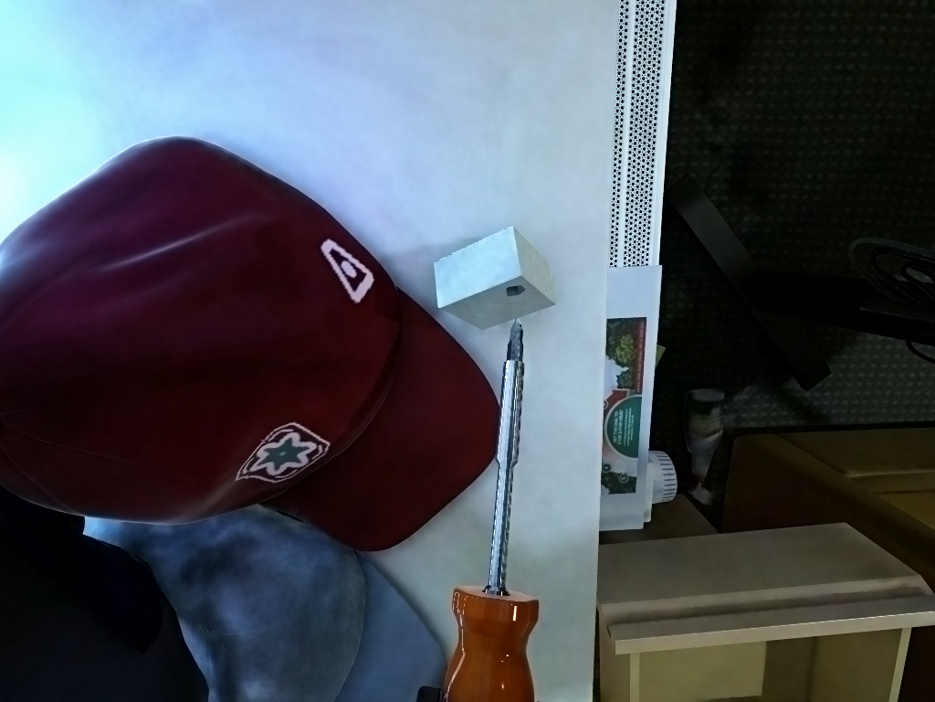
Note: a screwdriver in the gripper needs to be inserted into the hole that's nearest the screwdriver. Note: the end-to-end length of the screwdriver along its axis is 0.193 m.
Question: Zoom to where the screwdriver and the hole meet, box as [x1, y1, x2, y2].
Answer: [440, 250, 580, 390]
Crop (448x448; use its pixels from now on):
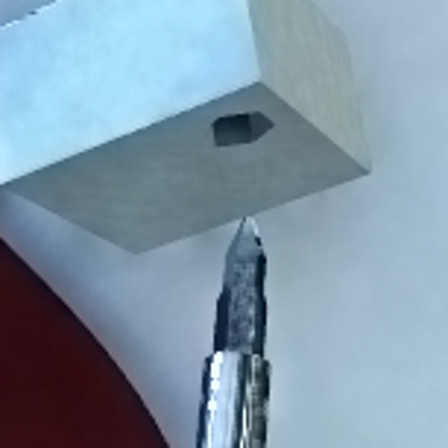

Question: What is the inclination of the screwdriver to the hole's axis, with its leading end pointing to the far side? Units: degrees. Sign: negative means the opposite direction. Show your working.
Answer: If it were straight, the screwdriver would be seen about 67° from end-on
It's seen about 63° from end-on
Its rear end leans 67 - 63 = 4° to the near side, so its leading end points to the far side
=> 4

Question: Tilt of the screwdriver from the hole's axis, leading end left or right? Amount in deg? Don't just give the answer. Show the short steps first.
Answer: Leading end at (248, 218)
30 mm back along its center line: (232, 424)
If it were straight, that would be at (283, 427)
The difference has a component of 48.7 px left
At about 7.7 px/mm, that's 48.7 / 7.7 = 6.3 mm
Its rear end leans asin(6.3 / 30) = 12° that way, so its leading end points right
=> Right, 12°

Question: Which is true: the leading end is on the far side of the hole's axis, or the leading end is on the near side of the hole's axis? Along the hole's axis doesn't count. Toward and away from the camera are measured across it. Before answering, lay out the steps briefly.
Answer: Leading end at (248, 218), hole at (237, 129)
Gap along the axis ≈ 9.7 mm
Pushed straight in, it lands at (238, 155)
Its miss has a component of 25.9 px to the far side
Scale that way ≈ 3.2 px/mm
Offset = 25.9 / 3.2 = 8.1 mm
=> Far side
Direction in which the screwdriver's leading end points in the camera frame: [0.11, -0.92, 0.38]
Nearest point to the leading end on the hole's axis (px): (247, 195)
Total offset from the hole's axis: 8.1 mm
